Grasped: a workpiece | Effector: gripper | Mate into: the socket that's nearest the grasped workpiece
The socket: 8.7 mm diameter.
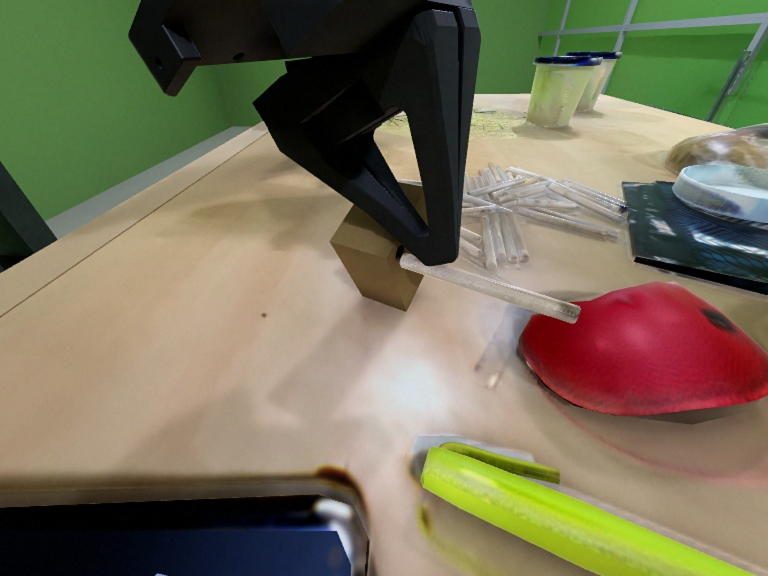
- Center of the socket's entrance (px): [399, 253]
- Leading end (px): [402, 259]
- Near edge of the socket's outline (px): [396, 252]
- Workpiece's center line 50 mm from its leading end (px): [515, 295]
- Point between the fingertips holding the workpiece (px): [442, 262]
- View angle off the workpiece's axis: 69°
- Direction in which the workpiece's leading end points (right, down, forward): [-0.87, -0.32, 0.38]
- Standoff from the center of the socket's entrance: 2.8 mm
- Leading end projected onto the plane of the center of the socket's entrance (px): [397, 258]
